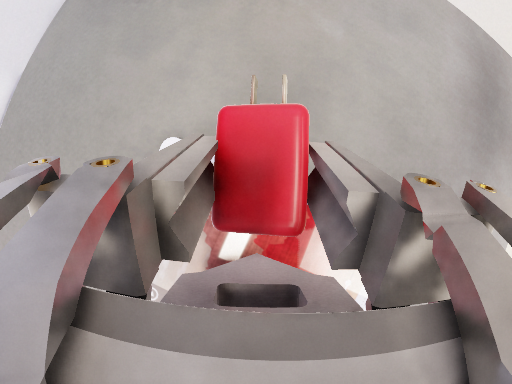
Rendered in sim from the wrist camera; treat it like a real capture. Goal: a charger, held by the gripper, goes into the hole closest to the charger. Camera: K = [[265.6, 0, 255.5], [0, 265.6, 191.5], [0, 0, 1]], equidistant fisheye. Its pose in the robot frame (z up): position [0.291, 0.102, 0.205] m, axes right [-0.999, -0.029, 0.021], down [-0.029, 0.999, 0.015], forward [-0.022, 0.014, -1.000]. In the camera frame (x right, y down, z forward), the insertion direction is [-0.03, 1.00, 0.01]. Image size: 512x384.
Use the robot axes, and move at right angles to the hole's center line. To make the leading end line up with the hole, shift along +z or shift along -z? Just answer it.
-z
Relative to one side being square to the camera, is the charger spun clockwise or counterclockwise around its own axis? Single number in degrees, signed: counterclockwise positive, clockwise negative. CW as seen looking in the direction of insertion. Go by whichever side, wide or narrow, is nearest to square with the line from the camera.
-11
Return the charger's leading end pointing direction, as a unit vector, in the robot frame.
[0.01, 1.00, 0.00]
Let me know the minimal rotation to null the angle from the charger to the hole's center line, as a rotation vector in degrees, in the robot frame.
[0, 0, 1]
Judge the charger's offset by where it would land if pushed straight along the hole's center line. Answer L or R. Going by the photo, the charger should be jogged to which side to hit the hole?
R
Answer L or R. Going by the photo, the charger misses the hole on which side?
L
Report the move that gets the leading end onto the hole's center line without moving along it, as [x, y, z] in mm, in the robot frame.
[-1.0, 0.0, -3.7]
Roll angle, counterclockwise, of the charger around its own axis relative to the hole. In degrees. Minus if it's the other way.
-13
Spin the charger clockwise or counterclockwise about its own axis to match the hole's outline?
counterclockwise
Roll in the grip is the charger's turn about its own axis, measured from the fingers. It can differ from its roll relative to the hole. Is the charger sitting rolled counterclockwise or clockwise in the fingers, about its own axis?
clockwise
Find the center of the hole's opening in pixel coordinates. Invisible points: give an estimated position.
(259, 294)
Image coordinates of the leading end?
(259, 231)
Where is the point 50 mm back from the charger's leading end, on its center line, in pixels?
(264, 107)
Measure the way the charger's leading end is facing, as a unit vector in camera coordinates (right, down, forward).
[-0.04, 1.00, 0.02]
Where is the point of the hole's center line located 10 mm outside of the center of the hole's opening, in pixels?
(260, 273)
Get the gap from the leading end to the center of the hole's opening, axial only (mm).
28.6 mm
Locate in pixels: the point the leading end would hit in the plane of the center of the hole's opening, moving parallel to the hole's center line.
(257, 297)
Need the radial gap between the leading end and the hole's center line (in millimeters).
3.8 mm
